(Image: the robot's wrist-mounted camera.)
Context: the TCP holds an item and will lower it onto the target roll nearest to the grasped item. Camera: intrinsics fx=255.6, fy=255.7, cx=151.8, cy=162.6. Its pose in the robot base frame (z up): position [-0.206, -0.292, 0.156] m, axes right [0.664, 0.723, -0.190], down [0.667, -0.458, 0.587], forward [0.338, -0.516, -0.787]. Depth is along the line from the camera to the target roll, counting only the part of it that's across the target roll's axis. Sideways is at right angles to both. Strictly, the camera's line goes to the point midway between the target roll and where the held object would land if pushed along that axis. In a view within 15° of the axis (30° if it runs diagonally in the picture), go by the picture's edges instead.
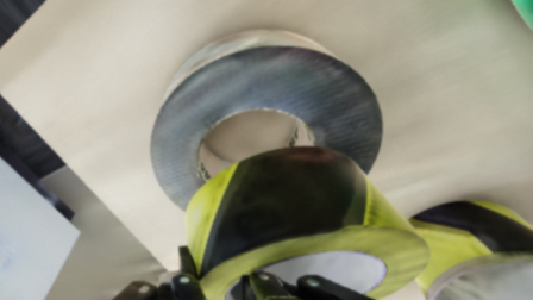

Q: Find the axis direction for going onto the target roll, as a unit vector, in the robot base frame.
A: [0.00, 0.00, -1.00]
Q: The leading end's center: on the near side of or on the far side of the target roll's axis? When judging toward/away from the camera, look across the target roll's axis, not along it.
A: Far side
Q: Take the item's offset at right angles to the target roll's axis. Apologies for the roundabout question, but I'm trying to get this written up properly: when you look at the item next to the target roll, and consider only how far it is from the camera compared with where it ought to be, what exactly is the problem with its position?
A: It's too far from the camera
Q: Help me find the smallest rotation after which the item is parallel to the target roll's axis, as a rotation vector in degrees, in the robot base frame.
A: [5, -12, 0]
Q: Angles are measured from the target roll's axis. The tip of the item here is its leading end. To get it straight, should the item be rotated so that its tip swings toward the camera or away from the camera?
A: Away from the camera
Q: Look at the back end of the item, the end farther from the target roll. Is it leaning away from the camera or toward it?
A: Away
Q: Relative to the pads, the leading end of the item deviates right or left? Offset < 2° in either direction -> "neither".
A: neither
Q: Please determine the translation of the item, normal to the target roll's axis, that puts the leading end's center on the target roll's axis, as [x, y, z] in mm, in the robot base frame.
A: [-31.9, 7.4, 0.0]
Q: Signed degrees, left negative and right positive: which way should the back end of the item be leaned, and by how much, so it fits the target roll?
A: -9°
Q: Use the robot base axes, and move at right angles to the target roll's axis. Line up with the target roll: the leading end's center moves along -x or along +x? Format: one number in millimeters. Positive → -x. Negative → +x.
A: 31.9
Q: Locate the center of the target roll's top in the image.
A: (251, 161)
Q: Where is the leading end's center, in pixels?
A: (269, 211)
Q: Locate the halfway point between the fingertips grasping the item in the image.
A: (204, 259)
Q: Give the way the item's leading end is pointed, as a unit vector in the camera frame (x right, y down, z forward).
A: [-0.02, -0.68, 0.74]
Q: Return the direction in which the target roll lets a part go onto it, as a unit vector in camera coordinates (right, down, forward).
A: [0.19, -0.59, 0.79]
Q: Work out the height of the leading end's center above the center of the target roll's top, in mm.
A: 15.2 mm
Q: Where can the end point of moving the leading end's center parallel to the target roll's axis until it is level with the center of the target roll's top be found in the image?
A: (265, 195)
